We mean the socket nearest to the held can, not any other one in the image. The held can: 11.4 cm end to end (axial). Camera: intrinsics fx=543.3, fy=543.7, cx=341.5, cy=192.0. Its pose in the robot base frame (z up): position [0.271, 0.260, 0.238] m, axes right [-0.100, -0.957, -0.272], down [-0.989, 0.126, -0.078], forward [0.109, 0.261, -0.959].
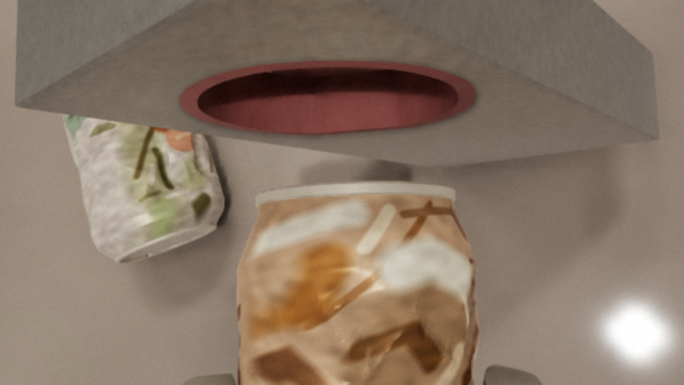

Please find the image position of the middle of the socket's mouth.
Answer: [329, 107]
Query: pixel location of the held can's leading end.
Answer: [354, 193]
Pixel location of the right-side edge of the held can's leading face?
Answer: [453, 191]
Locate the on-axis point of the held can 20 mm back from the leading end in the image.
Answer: [357, 266]
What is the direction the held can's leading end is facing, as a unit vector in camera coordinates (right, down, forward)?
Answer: [-0.03, -0.99, 0.11]
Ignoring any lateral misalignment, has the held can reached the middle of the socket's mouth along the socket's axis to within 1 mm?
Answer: No
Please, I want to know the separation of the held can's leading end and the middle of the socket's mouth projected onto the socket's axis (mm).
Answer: 20.8
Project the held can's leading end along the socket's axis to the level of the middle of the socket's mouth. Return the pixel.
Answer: [352, 120]
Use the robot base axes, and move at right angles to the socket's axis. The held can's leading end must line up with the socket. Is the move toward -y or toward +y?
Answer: +y
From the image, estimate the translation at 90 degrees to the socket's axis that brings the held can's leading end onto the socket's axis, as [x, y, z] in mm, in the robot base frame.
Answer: [0.1, 1.8, 16.7]
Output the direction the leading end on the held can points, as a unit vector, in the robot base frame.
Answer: [1.00, -0.07, -0.02]
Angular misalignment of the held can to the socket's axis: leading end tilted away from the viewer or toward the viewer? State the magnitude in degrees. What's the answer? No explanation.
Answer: 1° away
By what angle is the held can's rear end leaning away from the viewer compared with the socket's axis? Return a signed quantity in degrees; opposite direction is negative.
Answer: -1
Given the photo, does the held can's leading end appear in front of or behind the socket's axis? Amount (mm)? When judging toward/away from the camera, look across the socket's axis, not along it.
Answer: 15.6 mm behind
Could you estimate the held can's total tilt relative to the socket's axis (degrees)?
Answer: 1
